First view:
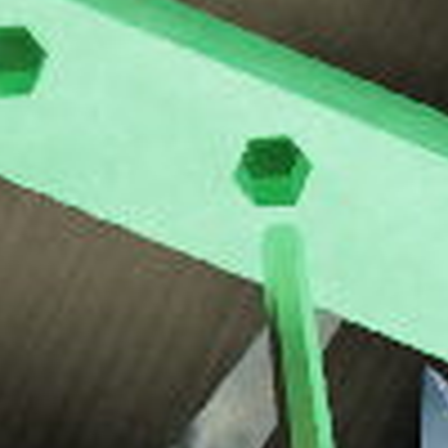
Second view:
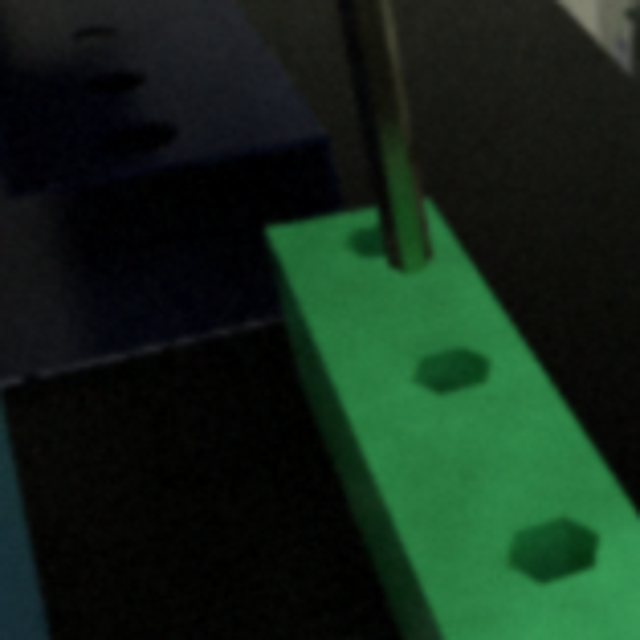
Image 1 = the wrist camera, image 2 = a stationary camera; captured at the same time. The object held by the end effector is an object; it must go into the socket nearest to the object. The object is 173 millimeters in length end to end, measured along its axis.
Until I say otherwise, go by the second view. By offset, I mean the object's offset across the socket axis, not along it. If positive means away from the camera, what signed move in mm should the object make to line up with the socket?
+2.2 mm
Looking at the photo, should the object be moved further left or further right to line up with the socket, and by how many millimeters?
Further right, 2.6 mm
